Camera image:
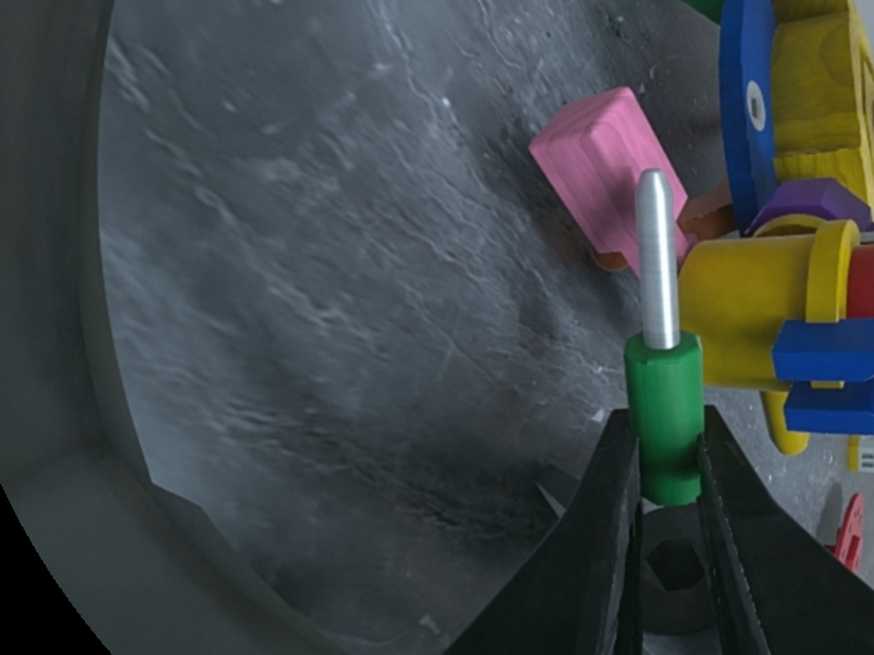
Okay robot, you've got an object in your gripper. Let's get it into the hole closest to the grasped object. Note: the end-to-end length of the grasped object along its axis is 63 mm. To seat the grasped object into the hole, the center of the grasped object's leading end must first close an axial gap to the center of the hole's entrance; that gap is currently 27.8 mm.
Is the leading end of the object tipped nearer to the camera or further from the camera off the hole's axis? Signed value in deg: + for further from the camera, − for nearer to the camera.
-4
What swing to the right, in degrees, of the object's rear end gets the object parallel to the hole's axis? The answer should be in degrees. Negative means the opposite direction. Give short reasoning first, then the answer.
Leading end at (670, 487)
50 mm back along its center line: (656, 250)
If it were straight, that would be at (584, 275)
The difference has a component of 79.8 px to the right
At about 6.44 px/mm, that's 79.8 / 6.44 = 12.4 mm
Its rear end leans asin(12.4 / 50) = 14° that way, so its leading end points to the left
Final answer: -14
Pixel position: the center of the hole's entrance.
(676, 563)
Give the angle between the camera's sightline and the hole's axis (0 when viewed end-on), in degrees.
33
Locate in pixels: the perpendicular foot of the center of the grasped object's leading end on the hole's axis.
(641, 498)
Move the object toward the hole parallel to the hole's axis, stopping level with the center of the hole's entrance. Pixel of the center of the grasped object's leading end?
(701, 553)
